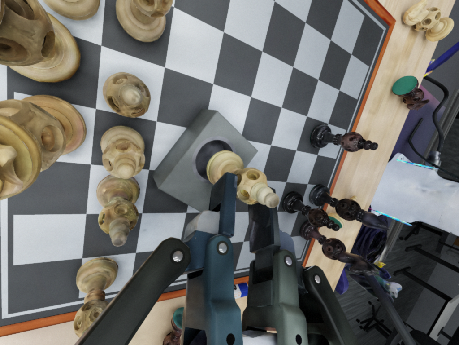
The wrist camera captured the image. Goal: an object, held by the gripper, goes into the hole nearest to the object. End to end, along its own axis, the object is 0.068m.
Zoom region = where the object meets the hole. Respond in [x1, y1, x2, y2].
[160, 90, 300, 230]
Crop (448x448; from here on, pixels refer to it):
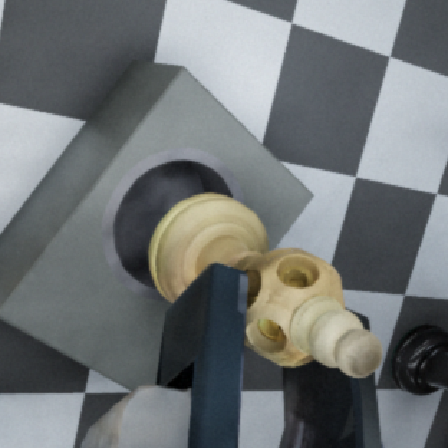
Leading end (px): [202, 250]
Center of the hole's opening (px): [177, 226]
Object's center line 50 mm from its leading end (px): [313, 322]
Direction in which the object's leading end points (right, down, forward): [-0.42, -0.27, 0.87]
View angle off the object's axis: 28°
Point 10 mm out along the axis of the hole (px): [195, 238]
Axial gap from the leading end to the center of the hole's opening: 2 mm
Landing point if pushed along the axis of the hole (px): [197, 247]
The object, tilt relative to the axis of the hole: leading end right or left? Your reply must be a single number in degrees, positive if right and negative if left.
+3
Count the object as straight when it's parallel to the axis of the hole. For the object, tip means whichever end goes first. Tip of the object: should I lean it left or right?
Left.
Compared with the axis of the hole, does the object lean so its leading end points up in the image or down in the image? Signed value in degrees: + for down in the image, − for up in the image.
+3
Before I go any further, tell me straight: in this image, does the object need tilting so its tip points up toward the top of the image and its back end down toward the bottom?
Yes
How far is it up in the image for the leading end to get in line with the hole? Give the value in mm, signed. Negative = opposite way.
+6
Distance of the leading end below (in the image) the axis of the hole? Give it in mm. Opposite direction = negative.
+6
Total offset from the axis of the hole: 8 mm
